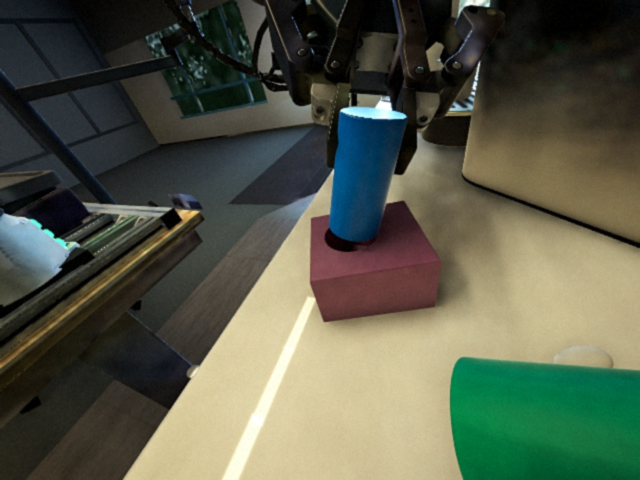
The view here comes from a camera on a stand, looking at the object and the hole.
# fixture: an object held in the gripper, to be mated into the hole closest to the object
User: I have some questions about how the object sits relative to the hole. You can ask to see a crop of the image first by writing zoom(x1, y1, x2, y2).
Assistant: zoom(250, 50, 460, 260)
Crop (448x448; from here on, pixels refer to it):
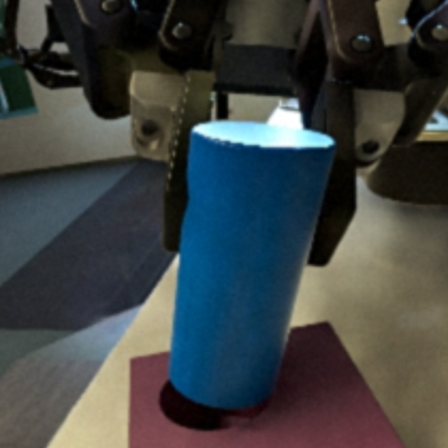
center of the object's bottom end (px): (221, 377)
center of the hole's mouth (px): (215, 391)
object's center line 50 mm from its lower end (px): (253, 188)
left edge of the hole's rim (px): (158, 400)
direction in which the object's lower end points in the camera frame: [-0.06, 0.79, 0.61]
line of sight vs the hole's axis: 52 degrees
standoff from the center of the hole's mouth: 6.2 mm
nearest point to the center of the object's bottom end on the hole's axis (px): (212, 374)
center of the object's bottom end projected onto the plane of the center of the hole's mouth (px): (223, 394)
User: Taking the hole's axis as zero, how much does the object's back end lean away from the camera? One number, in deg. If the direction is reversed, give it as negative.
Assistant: 1
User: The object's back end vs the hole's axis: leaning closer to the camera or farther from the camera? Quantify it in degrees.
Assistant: farther, 1 degree
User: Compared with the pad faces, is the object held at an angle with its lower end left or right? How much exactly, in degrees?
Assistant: right, 1 degree
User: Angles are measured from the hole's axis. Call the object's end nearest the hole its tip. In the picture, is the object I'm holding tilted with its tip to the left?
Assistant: Yes
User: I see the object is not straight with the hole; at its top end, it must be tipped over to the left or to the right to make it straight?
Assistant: It must be tipped to the left.
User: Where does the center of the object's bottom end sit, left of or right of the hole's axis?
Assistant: right
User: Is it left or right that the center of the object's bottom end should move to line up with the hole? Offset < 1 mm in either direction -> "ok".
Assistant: left
